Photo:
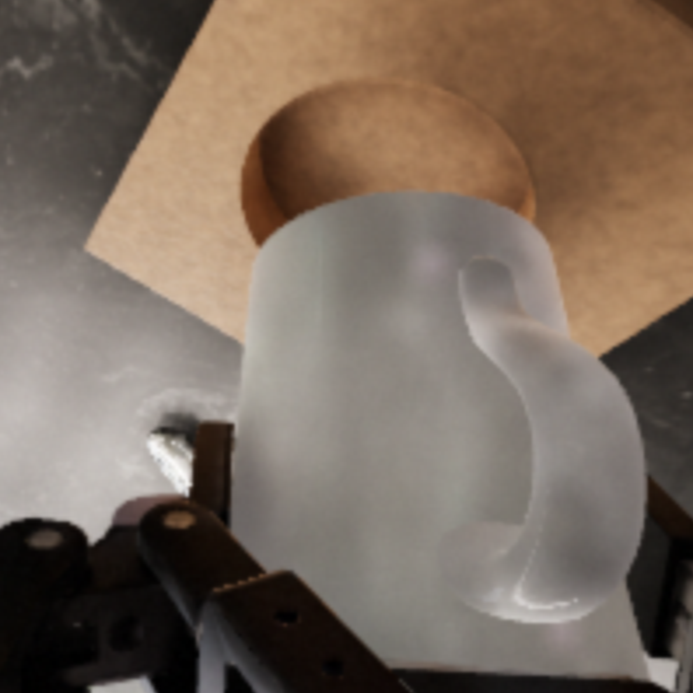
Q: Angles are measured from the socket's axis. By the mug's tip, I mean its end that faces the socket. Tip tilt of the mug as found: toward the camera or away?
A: As found, the tip is tilted 18.6° toward the camera.
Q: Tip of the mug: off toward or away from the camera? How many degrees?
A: Toward, 18.6°
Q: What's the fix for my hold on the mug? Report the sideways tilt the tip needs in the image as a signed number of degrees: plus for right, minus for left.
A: 13.0°
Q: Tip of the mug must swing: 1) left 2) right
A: 2
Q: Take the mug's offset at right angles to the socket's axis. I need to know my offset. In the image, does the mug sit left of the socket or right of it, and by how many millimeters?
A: Right of it, 6.9 mm
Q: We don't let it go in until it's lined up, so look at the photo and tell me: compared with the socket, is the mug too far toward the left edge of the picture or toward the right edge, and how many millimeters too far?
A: Toward the right edge, 6.9 mm
